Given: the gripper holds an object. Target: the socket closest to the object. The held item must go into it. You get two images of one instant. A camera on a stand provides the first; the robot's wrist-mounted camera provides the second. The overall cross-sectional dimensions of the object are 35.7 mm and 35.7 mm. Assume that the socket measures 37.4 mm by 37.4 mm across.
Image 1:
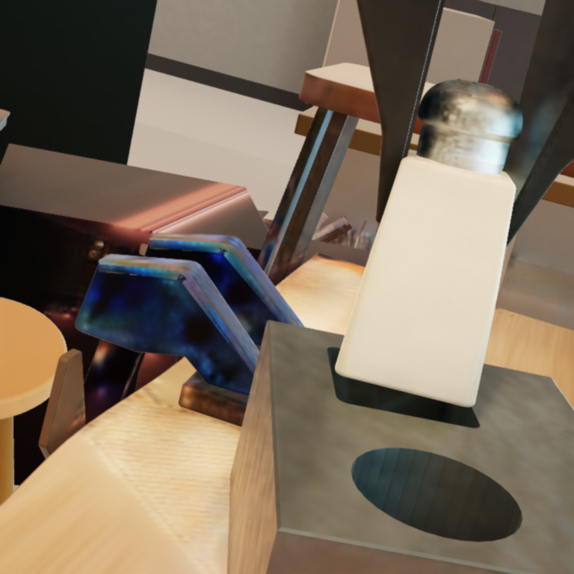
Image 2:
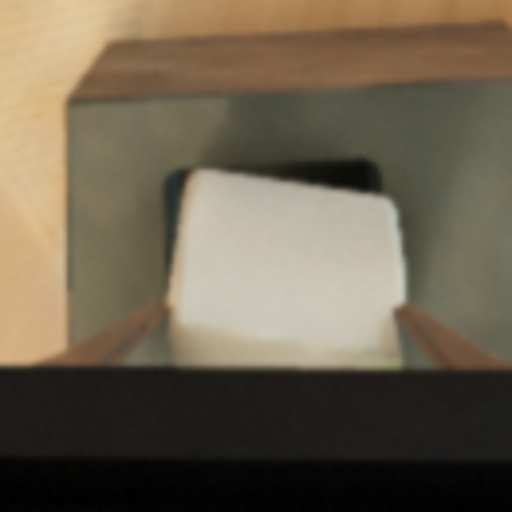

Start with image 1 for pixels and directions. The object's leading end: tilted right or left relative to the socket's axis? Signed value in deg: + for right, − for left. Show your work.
Leading end at (405, 371)
50 mm back along its center line: (452, 186)
If it were straight, that would be at (457, 190)
The difference has a component of 5.2 px left
At about 4.04 px/mm, that's 5.2 / 4.04 = 1.3 mm
Its rear end leans asin(1.3 / 50) = 1° that way, so its leading end points right
=> 1
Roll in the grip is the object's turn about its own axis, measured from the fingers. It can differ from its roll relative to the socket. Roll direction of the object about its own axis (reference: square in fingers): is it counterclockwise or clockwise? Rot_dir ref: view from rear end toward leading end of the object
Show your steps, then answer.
Across its leading end, its midline runs from (338, 355) to (471, 388)
Square in the fingers, that would run from (338, 358) to (470, 385)
So it's rolled about 8° clockwise
=> clockwise
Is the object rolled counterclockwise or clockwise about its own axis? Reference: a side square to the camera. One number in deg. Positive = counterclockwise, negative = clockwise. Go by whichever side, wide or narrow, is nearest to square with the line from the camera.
3
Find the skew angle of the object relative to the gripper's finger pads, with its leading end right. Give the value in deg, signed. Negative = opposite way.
-1
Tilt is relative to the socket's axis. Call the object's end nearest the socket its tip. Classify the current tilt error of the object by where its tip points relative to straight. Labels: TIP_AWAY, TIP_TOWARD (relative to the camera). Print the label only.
TIP_TOWARD
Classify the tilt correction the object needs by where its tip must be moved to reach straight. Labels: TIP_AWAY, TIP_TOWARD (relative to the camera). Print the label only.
TIP_AWAY
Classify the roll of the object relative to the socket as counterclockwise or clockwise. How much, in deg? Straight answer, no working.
11 degrees clockwise
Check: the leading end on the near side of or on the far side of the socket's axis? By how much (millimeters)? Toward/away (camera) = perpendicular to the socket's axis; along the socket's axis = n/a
0.7 mm to the near side
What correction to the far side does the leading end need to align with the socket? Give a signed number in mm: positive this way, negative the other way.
0.7
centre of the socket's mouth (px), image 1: (399, 385)
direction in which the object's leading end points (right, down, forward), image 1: [-0.21, 0.95, 0.23]
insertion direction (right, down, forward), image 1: [-0.22, 0.93, 0.30]
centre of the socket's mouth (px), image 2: (276, 280)
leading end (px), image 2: (277, 296)
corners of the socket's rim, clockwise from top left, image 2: (162, 169), (380, 157), (393, 394), (169, 407)
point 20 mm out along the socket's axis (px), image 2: (276, 336)
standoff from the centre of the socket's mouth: 4.3 mm
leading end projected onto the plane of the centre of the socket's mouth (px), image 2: (277, 285)
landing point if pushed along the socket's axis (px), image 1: (400, 386)
